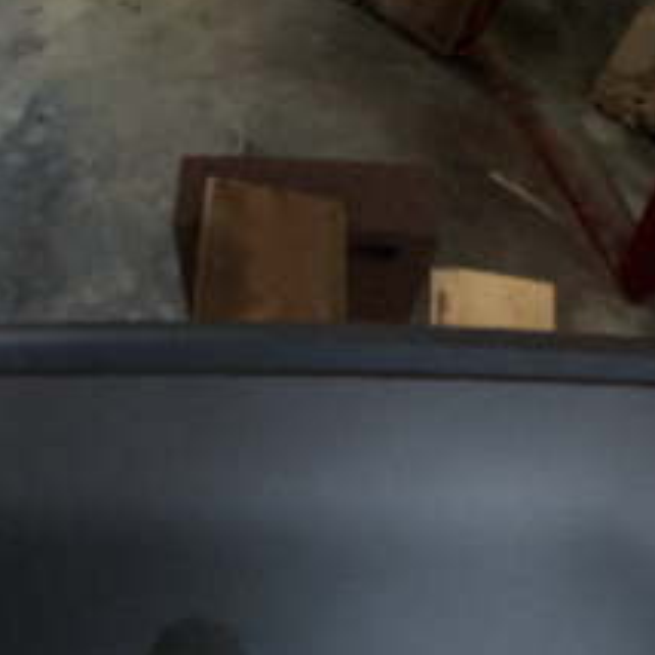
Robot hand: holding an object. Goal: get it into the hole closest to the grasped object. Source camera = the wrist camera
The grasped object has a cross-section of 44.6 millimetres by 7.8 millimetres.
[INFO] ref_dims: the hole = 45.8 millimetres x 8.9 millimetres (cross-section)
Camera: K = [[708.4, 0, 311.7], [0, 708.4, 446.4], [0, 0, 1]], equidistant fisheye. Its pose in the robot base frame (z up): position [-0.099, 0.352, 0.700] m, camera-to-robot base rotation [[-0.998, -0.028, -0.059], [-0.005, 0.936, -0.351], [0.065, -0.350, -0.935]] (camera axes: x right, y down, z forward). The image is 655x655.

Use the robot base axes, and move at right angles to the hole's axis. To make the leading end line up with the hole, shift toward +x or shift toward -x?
-x
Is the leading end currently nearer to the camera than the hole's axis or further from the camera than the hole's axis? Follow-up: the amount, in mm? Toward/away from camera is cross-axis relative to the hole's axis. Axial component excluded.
31.7 mm nearer
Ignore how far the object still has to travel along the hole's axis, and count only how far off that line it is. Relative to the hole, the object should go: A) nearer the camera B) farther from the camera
B
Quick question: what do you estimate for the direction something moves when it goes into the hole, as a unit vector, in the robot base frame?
[0.00, -1.00, 0.00]
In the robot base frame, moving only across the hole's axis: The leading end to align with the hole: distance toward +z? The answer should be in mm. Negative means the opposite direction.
-30.7
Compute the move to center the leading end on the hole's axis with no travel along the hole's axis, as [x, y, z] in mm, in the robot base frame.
[-20.1, 0.0, -30.7]
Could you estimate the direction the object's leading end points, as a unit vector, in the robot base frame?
[0.00, -1.00, 0.04]
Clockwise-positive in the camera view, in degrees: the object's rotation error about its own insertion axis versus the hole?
12°
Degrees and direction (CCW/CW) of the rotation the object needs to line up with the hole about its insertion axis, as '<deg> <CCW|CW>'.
12 CCW
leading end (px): (276, 194)
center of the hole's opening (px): (332, 250)
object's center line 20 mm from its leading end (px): (274, 246)
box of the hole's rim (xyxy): [266, 240, 398, 261]
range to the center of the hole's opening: 25.1 cm
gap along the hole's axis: 1.6 mm
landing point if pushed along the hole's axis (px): (277, 190)
